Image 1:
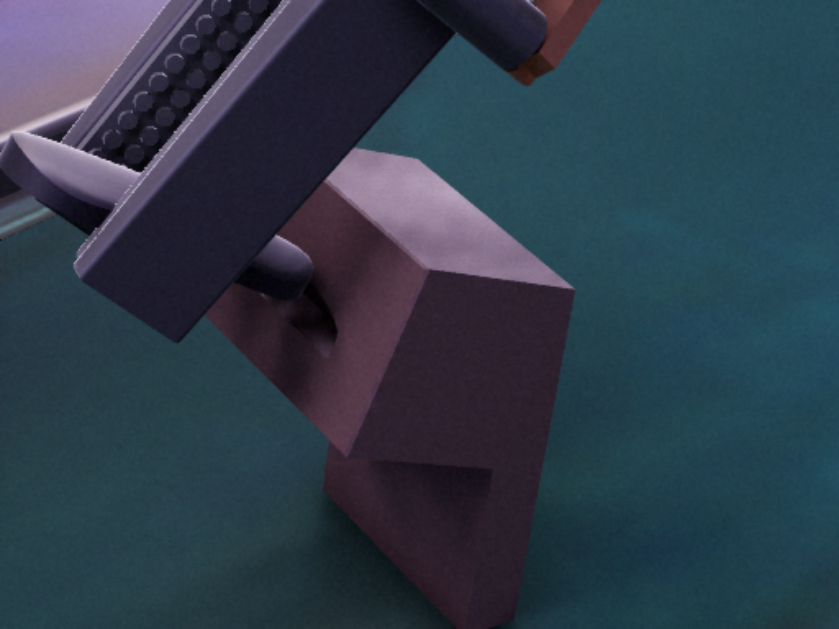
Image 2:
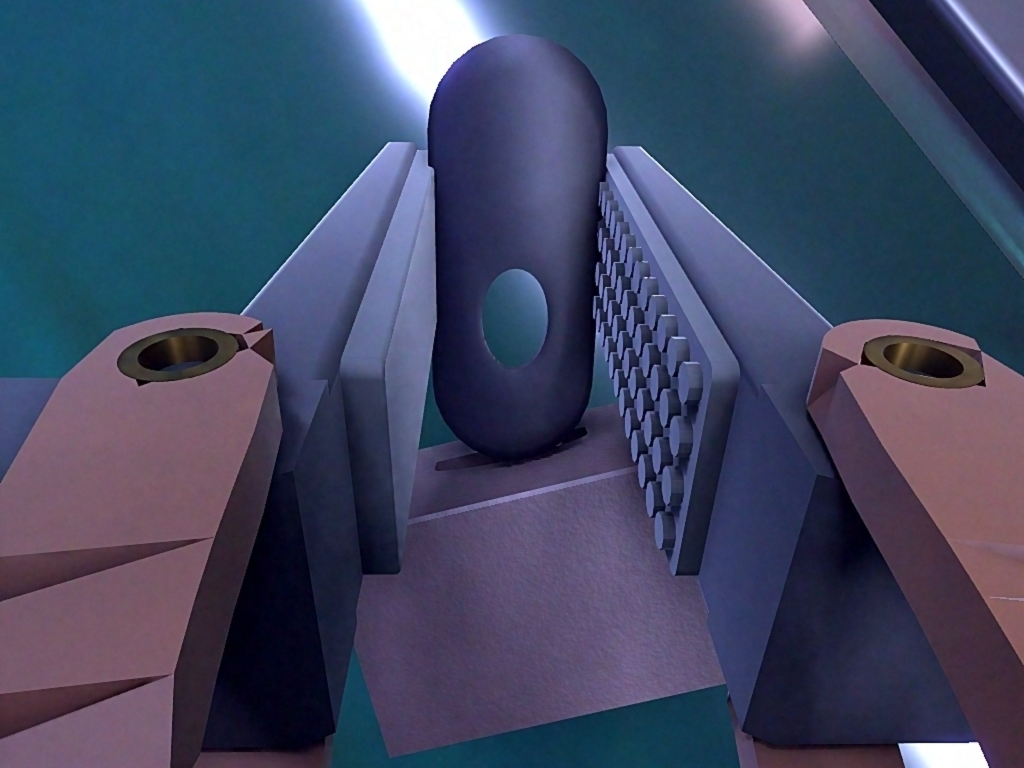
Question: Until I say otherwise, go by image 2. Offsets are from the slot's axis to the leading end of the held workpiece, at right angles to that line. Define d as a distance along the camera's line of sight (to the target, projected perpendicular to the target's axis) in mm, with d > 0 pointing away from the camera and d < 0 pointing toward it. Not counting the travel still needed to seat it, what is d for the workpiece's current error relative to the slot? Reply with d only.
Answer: -5.3
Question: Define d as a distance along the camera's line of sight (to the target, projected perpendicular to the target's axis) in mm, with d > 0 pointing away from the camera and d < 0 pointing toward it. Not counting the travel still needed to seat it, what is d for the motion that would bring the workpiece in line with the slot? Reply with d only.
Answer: 5.3
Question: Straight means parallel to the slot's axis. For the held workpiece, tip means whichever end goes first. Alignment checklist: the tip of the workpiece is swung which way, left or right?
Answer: left
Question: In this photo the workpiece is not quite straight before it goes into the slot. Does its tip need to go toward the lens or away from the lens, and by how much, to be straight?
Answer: Toward the lens, 9°
